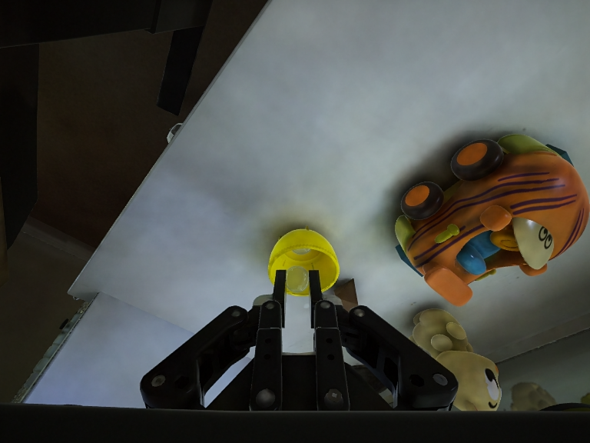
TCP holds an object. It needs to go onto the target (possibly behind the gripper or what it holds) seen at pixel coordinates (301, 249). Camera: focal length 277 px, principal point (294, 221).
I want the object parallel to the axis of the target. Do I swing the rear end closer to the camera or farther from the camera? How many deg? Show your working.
Leading end at (296, 278)
10 mm back along its center line: (296, 283)
If it were straight, that would be at (296, 288)
The difference has a component of 4.2 px closer to the camera
At about 0.95 px/mm, that's 4.2 / 0.95 = 4.4 mm
Its rear end leans asin(4.4 / 10) = 26° that way, so its leading end points farther from the camera
Answer: Farther, 26 degrees

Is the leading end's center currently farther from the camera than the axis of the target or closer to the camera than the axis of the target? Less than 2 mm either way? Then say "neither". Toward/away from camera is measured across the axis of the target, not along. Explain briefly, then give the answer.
Leading end at (296, 278), target at (301, 249)
Gap along the axis ≈ 39.5 mm
Pushed straight on, it lands at (295, 243)
Its miss has a component of 5.8 px closer to the camera
Scale that way ≈ 0.87 px/mm
Offset = 5.8 / 0.87 = 6.7 mm
Answer: Closer
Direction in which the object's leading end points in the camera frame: [-0.01, -0.17, 0.99]
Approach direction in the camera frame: [-0.02, -0.59, 0.81]
